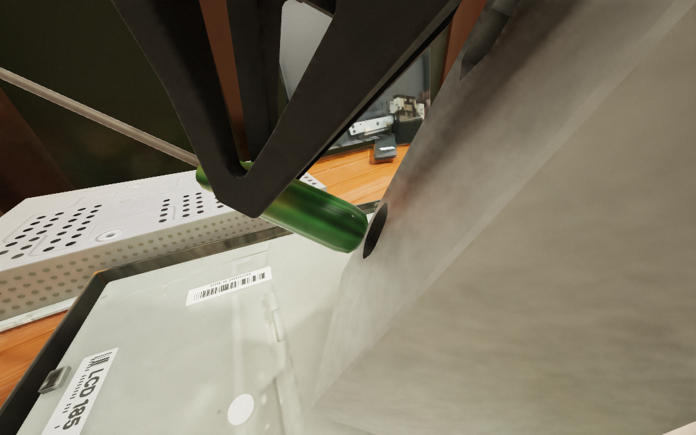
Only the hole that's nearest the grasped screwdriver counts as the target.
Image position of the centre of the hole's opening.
[374, 230]
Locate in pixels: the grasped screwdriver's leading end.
[364, 236]
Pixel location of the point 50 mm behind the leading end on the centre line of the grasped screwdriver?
[240, 181]
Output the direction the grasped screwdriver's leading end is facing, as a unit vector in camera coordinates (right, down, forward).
[0.91, 0.41, -0.01]
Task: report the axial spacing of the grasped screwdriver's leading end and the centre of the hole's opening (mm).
2 mm
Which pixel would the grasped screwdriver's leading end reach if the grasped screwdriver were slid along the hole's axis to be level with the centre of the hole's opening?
[370, 239]
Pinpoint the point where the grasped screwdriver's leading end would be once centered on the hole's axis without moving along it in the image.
[368, 228]
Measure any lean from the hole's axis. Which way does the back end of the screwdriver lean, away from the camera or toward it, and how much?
Away from the camera, 5 degrees.
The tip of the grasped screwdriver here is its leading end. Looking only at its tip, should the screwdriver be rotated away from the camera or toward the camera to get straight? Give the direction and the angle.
Away from the camera, 5°
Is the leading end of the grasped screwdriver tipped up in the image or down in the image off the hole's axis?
Down
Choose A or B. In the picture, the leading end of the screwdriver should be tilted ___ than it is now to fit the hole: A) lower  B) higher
B
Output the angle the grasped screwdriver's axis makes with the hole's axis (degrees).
5°
